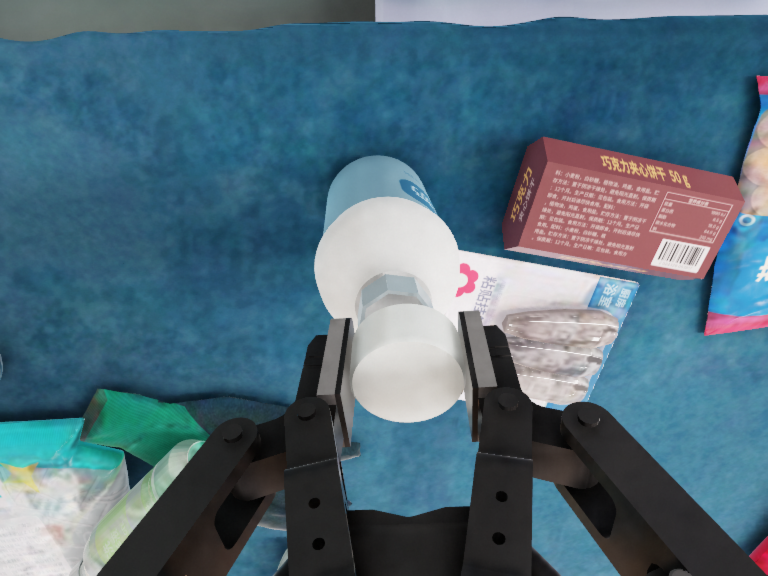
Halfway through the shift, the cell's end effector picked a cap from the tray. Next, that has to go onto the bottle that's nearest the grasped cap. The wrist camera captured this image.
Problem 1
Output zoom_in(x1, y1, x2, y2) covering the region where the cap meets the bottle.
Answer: zoom_in(280, 230, 490, 440)
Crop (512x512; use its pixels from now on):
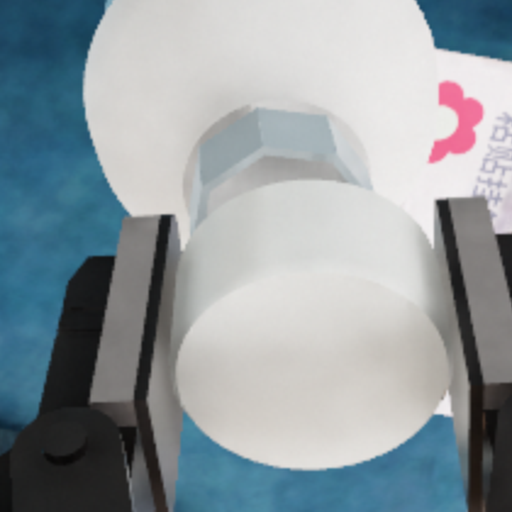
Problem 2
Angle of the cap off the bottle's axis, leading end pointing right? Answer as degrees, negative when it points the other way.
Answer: 5
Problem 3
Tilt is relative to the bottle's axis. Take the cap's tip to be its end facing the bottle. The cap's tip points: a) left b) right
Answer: b
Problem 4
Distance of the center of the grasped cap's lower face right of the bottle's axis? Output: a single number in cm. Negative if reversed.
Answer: 0.20
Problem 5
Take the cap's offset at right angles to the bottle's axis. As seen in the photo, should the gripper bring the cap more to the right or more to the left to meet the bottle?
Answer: It should bring it more to the left.
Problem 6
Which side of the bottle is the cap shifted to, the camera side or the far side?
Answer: The camera side, 7.4 mm.
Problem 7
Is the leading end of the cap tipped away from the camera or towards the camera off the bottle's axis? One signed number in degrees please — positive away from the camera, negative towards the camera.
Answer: -6
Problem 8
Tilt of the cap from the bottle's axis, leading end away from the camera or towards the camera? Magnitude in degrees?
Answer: Towards, 6 deg
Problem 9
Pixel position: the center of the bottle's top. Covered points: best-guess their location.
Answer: (284, 229)
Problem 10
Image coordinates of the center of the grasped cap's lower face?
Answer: (307, 286)
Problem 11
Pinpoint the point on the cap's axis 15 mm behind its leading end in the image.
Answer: (311, 363)
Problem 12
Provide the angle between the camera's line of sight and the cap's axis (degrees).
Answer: 41 deg
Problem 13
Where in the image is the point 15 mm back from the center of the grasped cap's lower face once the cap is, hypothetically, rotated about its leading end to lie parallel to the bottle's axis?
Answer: (319, 353)
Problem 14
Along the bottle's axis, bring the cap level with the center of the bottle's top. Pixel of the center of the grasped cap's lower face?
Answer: (289, 187)
